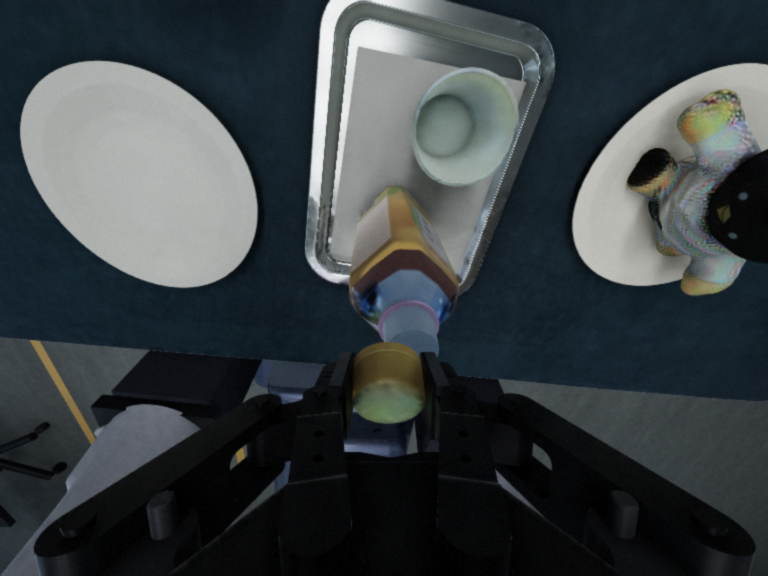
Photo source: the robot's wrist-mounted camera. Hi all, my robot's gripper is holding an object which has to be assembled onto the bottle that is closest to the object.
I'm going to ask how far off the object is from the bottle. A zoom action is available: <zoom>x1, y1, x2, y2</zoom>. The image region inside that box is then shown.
<zoom>290, 300, 470, 480</zoom>
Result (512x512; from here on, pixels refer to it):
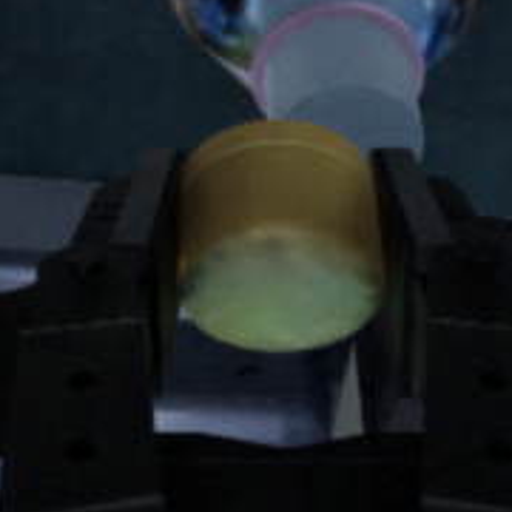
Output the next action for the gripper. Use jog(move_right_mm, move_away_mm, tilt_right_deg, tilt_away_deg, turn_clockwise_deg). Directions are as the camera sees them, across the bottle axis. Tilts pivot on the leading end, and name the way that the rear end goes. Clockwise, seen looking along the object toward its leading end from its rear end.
jog(12.6, 0.3, 0, -5, 0)
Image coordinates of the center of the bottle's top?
(347,146)
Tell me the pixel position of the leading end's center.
(277,186)
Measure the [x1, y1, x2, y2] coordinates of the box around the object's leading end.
[182, 117, 372, 246]
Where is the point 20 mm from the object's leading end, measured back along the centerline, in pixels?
(279,290)
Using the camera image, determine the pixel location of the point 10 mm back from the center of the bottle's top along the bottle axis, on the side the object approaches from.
(352,187)
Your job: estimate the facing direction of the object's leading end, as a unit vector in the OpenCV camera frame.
[-0.01, -0.58, 0.82]
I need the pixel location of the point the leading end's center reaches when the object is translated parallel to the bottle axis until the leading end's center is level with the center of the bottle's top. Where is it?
(276,150)
